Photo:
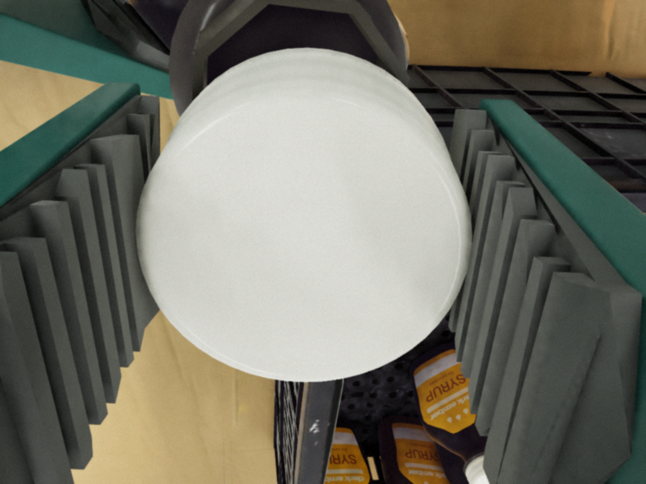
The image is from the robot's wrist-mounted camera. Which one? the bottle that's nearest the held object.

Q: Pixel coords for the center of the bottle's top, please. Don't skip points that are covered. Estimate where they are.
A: (301, 109)
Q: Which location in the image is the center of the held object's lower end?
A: (307, 187)
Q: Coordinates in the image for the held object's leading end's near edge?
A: (272, 50)
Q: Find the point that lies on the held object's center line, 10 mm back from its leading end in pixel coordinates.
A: (306, 222)
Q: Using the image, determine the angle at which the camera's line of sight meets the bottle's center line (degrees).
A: 18°
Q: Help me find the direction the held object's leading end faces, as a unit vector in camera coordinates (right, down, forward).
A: [0.00, -0.49, 0.87]
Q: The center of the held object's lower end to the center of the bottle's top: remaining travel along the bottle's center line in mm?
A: 7.7 mm
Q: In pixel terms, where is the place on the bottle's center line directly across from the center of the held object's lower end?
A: (306, 128)
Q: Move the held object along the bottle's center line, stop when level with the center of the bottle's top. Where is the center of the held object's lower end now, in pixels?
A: (302, 166)
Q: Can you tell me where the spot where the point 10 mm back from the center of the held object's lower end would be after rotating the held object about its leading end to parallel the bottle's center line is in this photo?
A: (315, 222)
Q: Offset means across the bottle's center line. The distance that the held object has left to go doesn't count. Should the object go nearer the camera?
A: Yes
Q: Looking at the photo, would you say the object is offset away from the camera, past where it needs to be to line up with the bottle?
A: Yes
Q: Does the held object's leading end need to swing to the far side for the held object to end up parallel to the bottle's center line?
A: no
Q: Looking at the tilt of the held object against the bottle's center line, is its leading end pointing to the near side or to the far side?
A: far side
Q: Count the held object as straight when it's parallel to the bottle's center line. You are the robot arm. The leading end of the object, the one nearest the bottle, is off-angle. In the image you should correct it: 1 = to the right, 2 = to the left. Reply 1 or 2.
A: 2
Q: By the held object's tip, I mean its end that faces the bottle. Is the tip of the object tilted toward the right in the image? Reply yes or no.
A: yes
